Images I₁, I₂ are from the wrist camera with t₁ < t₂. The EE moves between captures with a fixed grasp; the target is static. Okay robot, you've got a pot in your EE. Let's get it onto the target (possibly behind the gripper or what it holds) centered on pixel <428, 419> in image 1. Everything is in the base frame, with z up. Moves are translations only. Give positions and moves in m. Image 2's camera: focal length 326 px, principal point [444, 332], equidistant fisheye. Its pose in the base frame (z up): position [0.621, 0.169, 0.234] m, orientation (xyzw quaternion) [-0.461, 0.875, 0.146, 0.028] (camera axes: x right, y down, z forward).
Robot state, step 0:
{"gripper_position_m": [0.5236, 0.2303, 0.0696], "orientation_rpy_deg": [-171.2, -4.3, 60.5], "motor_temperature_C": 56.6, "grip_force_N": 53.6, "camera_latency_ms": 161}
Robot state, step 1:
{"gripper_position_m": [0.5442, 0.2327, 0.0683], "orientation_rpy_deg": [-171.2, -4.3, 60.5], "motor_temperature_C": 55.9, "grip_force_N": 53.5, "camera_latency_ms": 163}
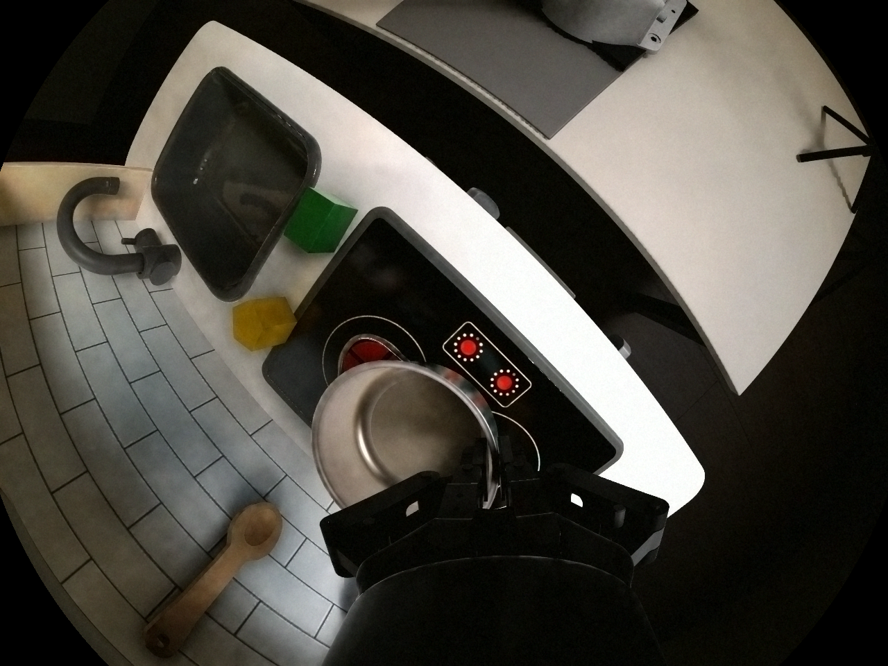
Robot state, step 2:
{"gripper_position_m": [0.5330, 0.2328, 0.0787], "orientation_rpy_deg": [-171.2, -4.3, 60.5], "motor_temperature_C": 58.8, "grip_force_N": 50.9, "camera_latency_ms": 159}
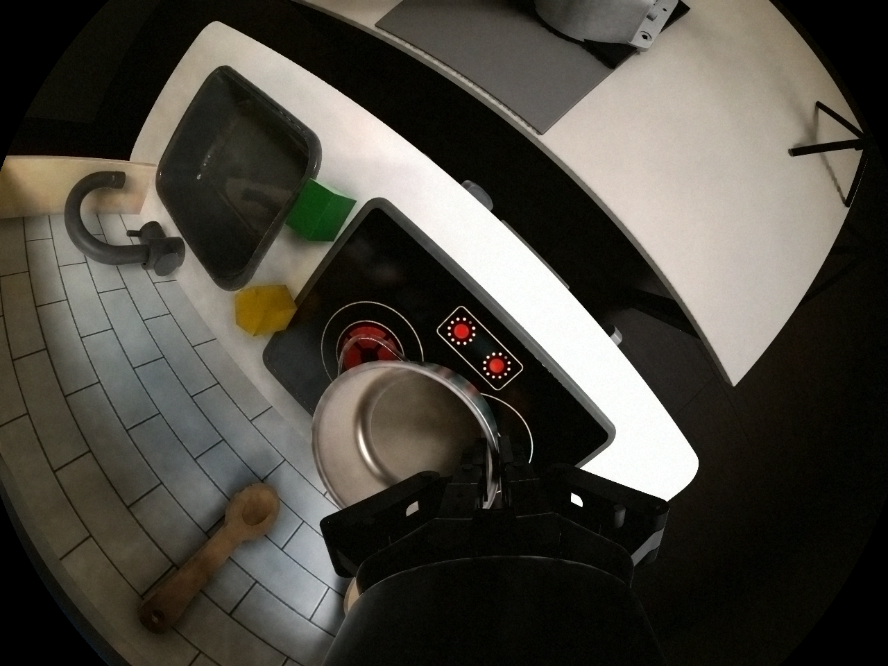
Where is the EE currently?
[0.5330, 0.2328, 0.0787]
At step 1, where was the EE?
[0.5442, 0.2327, 0.0683]
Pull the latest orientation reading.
[-171.2, -4.3, 60.5]
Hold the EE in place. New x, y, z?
[0.5330, 0.2328, 0.0787]
